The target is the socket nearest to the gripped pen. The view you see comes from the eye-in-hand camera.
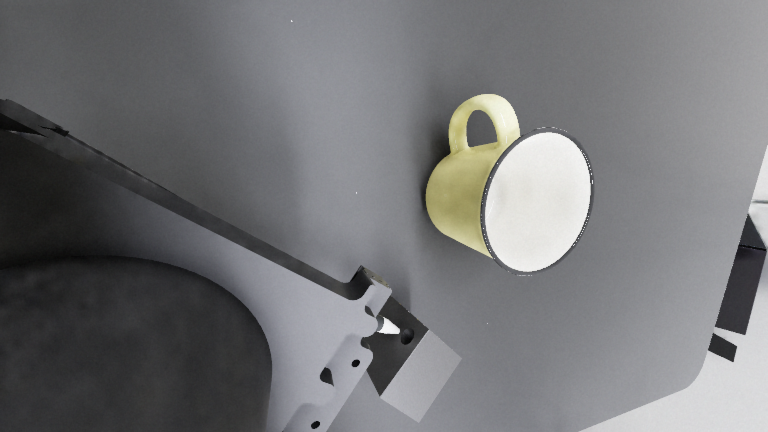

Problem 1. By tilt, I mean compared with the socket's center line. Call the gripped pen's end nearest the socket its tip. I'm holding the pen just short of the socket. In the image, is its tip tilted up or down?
Up
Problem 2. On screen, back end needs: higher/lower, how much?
Higher, 13°
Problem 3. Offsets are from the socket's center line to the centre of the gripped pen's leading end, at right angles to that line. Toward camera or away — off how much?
9.4 mm away from the camera.
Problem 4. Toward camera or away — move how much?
9.4 mm toward the camera.
